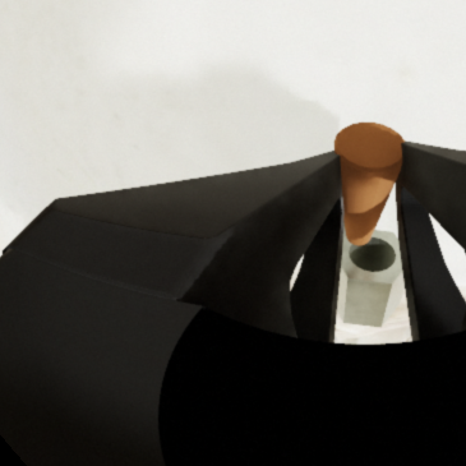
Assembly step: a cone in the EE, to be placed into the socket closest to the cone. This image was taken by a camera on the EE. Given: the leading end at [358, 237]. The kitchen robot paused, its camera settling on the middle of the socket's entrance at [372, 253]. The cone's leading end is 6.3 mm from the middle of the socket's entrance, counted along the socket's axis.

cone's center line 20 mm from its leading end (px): [363, 197]
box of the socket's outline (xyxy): [348, 237, 395, 271]
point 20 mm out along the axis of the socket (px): [379, 208]
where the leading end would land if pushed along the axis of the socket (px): [356, 250]

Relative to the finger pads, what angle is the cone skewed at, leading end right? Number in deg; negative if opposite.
-4.7

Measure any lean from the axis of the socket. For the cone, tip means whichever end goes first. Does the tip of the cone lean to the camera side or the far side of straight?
It leans to the far side, by 11.2°.

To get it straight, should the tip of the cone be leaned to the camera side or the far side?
Lean it 11.2° to the camera side.
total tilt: 11.3°
